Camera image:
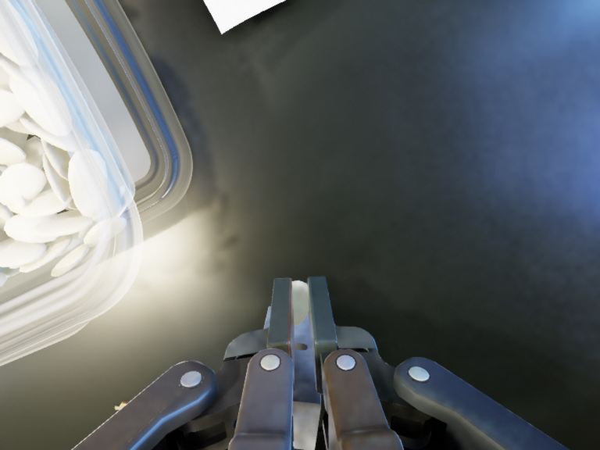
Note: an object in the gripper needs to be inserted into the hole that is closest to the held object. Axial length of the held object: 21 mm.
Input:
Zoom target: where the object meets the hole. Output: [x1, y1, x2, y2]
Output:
[240, 260, 350, 370]
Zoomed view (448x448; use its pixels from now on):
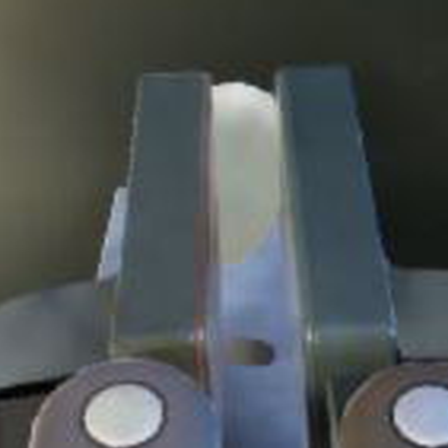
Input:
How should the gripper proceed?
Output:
Tilt the object's rear end 5° to the far side, pivoting on its leading end. Move the object 0.8 mm to the near side. Then push it straight in.
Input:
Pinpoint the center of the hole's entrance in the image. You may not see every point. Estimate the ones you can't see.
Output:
[207, 347]
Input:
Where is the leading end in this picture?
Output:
[217, 265]
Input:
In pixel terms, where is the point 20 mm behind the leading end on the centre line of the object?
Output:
[238, 91]
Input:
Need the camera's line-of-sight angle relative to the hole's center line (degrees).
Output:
55°
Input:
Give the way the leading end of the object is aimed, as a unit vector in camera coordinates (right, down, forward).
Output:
[-0.10, 0.93, 0.36]
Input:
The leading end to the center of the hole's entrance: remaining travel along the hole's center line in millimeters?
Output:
8.9 mm
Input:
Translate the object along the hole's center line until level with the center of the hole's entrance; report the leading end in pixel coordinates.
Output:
[208, 343]
